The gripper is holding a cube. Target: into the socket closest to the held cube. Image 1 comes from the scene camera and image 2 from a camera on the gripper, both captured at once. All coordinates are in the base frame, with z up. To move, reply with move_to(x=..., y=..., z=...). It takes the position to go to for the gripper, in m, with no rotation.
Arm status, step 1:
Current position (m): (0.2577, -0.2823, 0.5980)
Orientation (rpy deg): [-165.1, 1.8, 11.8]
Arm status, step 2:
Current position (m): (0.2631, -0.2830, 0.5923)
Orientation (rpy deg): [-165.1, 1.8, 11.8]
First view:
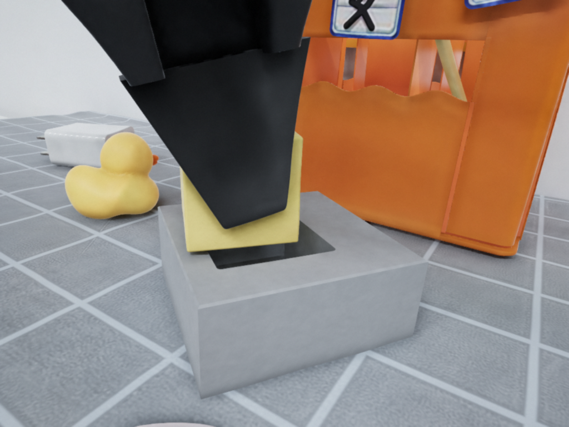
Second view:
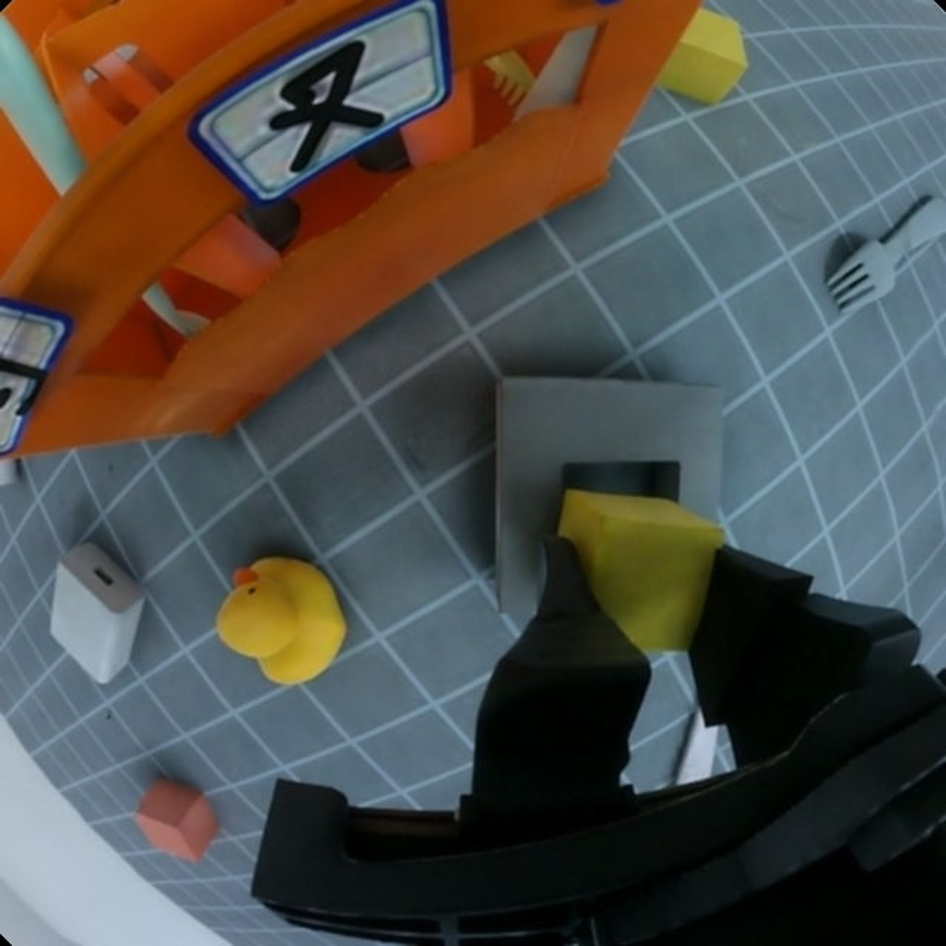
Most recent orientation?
[-165.1, 1.8, 11.8]
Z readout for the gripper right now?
0.5923
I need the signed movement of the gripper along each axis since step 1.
(0.0054, -0.0007, -0.0057)
